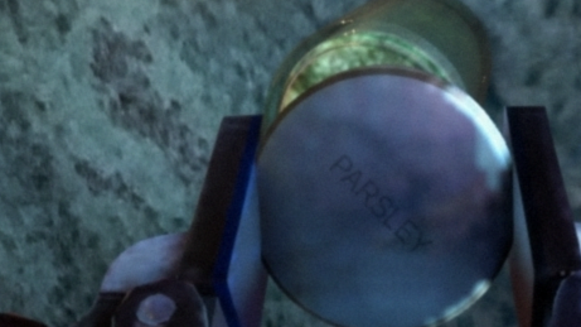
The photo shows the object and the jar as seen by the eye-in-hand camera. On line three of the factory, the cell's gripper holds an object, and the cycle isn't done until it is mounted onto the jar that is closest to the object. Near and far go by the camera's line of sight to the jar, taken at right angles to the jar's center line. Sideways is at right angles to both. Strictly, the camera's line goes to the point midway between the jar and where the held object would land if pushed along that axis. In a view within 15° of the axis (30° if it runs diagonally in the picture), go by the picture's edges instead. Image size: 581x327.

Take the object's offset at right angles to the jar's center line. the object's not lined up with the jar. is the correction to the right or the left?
to the left
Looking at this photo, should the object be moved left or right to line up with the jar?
It should be moved left.
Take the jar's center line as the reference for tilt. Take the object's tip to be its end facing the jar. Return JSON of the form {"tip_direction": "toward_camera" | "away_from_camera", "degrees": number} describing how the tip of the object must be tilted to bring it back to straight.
{"tip_direction": "toward_camera", "degrees": 12}
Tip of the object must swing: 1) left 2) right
2
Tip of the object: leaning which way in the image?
Left
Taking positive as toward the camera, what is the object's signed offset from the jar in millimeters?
-1.3 mm
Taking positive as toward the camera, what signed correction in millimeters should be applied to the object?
+1.3 mm
